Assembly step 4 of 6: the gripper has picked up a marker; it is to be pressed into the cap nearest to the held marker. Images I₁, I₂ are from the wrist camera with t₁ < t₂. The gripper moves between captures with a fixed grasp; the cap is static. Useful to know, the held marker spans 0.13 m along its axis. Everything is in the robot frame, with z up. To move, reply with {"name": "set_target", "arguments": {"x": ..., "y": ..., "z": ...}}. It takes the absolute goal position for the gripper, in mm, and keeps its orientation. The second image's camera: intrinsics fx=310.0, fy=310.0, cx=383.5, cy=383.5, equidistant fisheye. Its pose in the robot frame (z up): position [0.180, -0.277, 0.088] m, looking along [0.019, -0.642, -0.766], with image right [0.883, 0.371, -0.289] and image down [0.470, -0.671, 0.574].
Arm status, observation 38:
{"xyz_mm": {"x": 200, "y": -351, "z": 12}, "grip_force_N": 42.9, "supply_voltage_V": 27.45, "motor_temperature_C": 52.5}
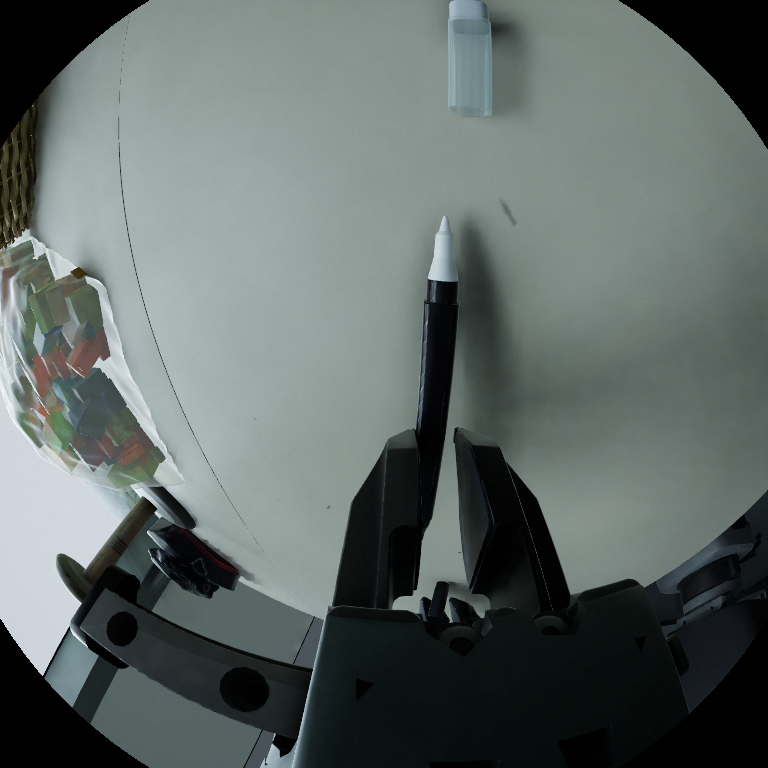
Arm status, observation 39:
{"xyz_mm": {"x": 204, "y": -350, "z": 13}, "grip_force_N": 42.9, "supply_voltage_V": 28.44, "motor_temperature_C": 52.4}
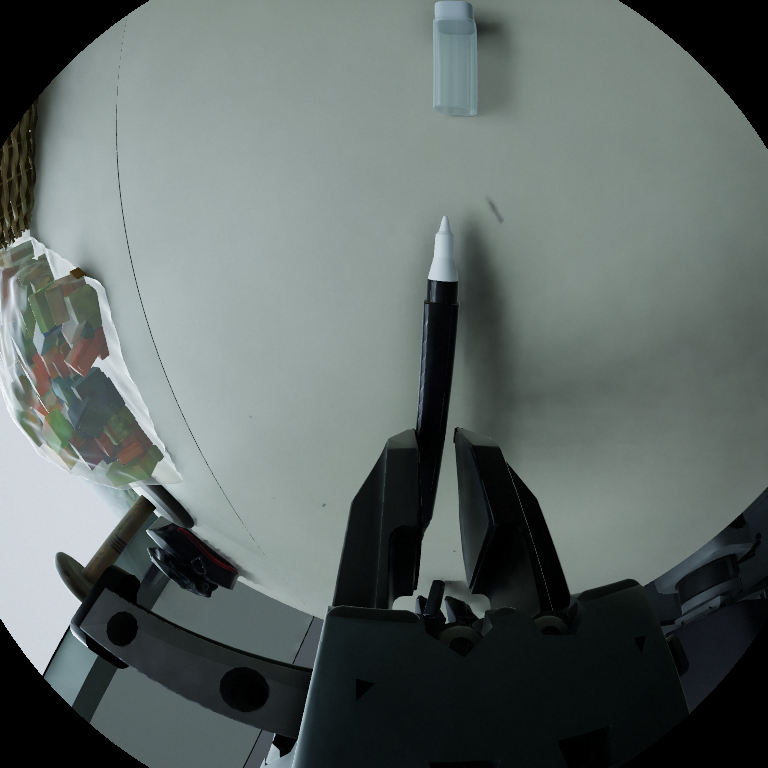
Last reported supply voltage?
28.44 V

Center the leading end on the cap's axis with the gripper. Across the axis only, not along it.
{"name": "set_target", "arguments": {"x": 205, "y": -349, "z": 13}}

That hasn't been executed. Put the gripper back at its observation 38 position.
{"name": "set_target", "arguments": {"x": 200, "y": -351, "z": 12}}

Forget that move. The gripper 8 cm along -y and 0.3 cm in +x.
{"name": "set_target", "arguments": {"x": 207, "y": -430, "z": 13}}
